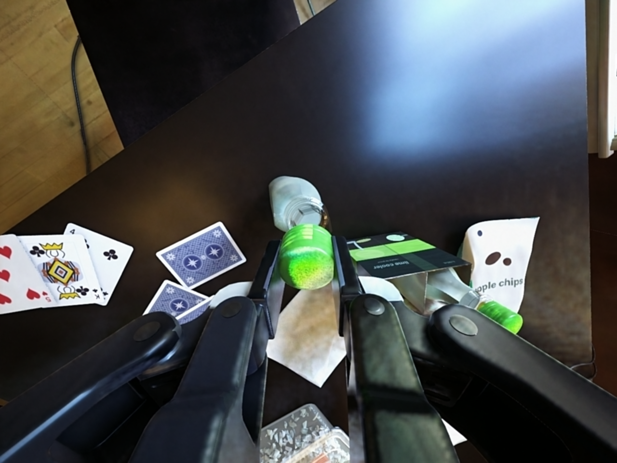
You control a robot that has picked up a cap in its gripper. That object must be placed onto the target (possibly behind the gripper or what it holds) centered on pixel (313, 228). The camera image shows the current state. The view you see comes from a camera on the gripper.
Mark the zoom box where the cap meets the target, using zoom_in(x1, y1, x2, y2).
zoom_in(260, 180, 370, 290)
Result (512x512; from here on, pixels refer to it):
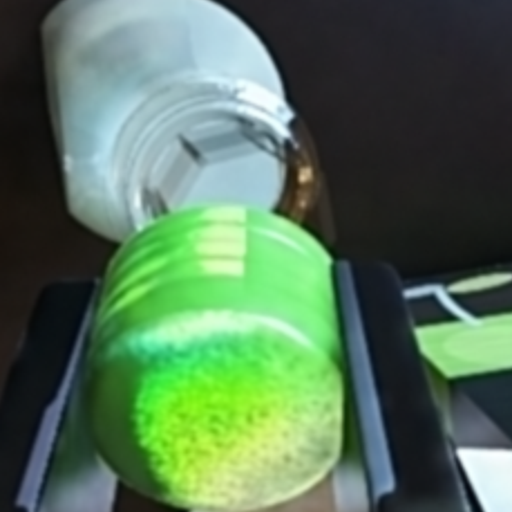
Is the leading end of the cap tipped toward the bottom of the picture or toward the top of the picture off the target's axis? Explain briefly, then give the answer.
Leading end at (223,306)
10 mm back along its center line: (218,368)
If it were straight, that would be at (244,343)
The difference has a component of 25.7 px toward the bottom of the picture
At about 9.51 px/mm, that's 25.7 / 9.51 = 2.7 mm
Its tail end leans asin(2.7 / 10) = 16° that way, so its leading end points toward the top of the picture
=> Up
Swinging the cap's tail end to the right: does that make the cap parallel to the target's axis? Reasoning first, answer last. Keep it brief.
Leading end at (223,306)
10 mm back along its center line: (218,368)
If it were straight, that would be at (244,343)
The difference has a component of 24.1 px to the left
At about 10.11 px/mm, that's 24.1 / 10.11 = 2.4 mm
Its tail end leans asin(2.4 / 10) = 14° that way, so its leading end points to the right
=> Yes
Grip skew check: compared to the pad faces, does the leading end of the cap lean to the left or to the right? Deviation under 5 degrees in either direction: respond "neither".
neither
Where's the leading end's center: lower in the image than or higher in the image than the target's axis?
Lower
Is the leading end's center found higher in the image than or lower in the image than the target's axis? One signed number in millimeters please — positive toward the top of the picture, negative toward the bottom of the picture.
-6.6
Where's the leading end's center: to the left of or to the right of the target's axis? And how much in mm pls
Left, 4.4 mm
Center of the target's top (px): (250,228)
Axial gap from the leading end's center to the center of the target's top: 6.3 mm
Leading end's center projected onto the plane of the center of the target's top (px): (211,286)
